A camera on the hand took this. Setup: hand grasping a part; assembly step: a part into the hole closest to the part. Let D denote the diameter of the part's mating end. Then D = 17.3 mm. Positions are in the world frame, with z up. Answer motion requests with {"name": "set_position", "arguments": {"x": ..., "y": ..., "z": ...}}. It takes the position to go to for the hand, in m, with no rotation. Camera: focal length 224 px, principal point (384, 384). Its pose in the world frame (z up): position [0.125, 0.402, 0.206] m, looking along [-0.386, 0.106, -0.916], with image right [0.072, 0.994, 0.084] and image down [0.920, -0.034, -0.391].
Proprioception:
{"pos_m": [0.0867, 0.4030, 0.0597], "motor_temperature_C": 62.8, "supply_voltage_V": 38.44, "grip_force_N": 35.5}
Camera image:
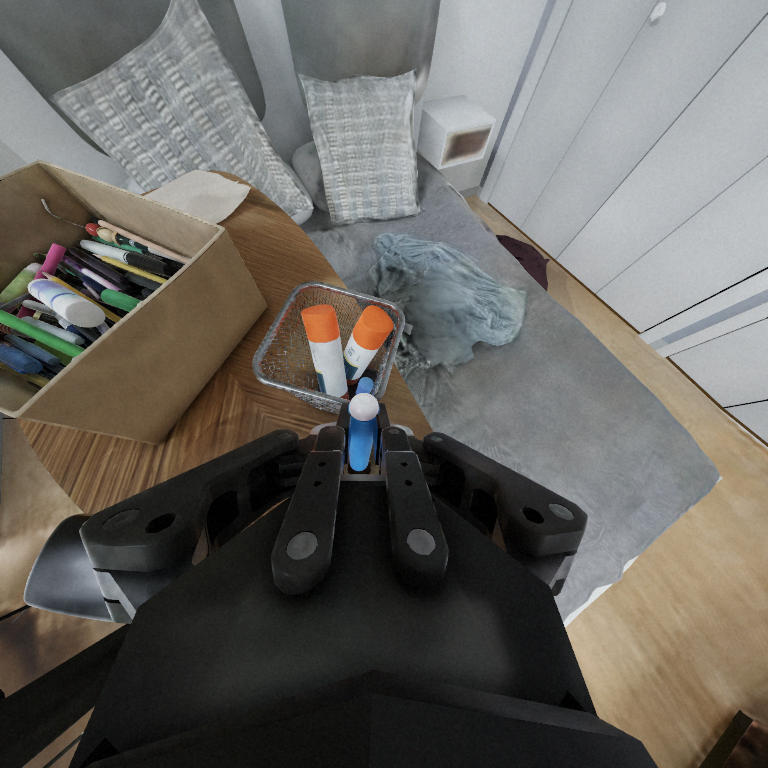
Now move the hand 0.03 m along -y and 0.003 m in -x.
{"name": "set_position", "arguments": {"x": 0.0837, "y": 0.3730, "z": 0.0597}}
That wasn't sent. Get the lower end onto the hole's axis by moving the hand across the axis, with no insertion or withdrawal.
{"name": "set_position", "arguments": {"x": 0.0914, "y": 0.4027, "z": 0.0597}}
